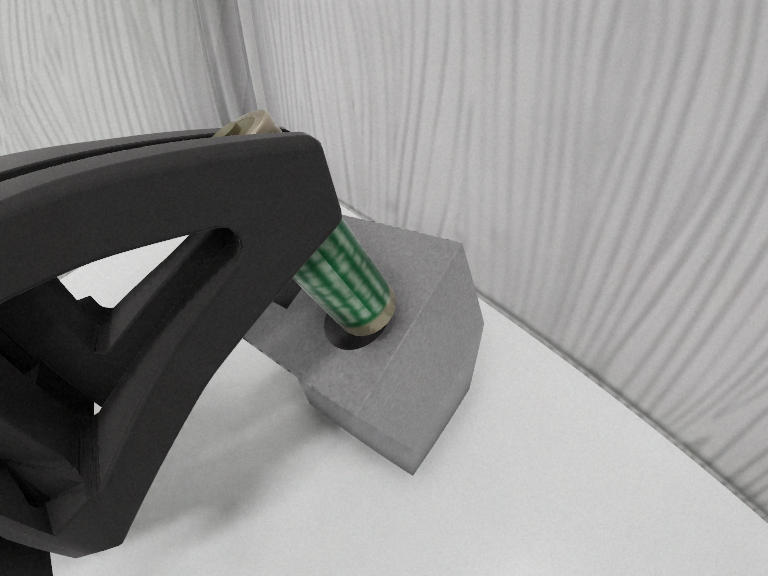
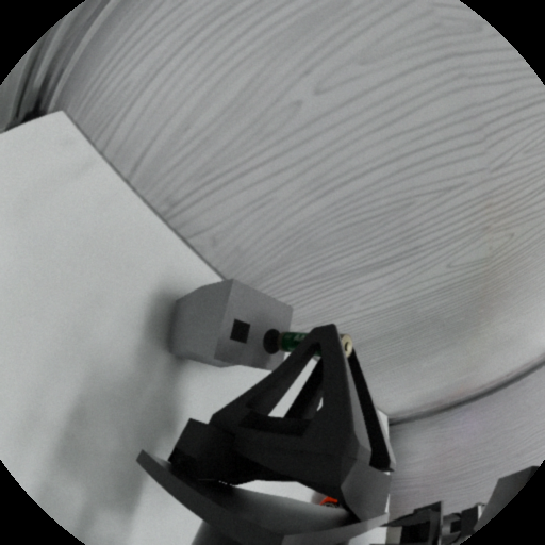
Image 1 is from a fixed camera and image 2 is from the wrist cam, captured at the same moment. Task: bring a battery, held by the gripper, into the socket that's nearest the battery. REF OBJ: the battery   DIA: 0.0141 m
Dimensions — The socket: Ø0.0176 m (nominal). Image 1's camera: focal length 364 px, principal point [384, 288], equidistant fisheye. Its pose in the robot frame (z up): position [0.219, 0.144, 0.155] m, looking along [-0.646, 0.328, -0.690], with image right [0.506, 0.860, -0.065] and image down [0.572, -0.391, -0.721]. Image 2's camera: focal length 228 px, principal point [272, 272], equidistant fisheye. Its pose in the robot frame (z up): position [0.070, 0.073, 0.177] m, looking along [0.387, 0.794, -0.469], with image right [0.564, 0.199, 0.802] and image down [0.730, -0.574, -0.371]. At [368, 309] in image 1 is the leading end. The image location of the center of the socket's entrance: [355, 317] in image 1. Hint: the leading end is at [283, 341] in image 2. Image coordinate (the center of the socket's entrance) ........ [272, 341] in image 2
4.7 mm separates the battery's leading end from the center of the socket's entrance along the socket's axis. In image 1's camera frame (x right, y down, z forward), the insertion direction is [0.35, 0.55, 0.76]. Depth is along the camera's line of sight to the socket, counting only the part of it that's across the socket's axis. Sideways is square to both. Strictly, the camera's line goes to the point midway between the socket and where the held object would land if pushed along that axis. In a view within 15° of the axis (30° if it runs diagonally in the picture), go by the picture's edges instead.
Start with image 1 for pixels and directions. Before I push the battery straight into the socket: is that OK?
No. Tilt the battery's rear end 2 degrees to the right, pivoting on its leading end. Shift the battery 3 mm to the left and 5 mm further from the camera. Then push it straight in.
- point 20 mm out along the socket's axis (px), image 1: [316, 269]
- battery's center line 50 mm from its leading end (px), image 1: [222, 133]
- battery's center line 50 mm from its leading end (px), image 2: [348, 346]
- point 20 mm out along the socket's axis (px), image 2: [295, 343]
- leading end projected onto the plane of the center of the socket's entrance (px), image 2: [278, 341]
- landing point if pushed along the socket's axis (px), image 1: [376, 319]
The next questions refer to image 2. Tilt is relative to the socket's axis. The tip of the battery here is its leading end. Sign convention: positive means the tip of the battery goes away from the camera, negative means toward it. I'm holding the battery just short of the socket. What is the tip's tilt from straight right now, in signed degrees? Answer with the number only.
2
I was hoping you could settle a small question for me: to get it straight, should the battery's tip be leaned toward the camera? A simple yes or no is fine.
Yes
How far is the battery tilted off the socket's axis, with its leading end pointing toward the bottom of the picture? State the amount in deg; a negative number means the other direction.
-1
